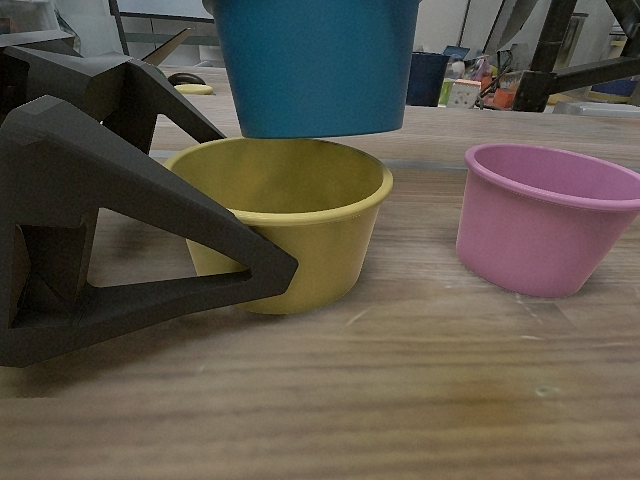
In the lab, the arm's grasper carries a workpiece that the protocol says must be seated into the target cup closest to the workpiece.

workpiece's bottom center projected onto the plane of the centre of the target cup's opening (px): (320, 156)
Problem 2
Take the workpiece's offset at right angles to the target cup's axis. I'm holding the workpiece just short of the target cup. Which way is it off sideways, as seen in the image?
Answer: Right.
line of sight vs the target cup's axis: 70°
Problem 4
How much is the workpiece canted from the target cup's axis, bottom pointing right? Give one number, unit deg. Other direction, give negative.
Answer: 6
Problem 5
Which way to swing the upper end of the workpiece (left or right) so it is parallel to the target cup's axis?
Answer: right
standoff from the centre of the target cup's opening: 10.7 mm
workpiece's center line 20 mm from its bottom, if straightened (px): (324, 80)
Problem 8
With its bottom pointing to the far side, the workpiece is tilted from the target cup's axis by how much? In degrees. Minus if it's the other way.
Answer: -11
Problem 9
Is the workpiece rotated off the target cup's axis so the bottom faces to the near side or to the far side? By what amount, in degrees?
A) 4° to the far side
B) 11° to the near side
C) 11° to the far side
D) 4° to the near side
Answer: B
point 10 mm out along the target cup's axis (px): (279, 140)
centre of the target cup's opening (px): (279, 165)
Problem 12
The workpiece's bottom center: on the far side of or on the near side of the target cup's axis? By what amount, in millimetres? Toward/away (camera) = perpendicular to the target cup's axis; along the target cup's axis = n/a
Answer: 14.0 mm to the far side
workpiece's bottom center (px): (321, 131)
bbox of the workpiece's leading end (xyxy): [241, 125, 402, 139]
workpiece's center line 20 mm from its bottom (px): (319, 80)
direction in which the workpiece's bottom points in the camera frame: [0.05, 0.93, 0.35]
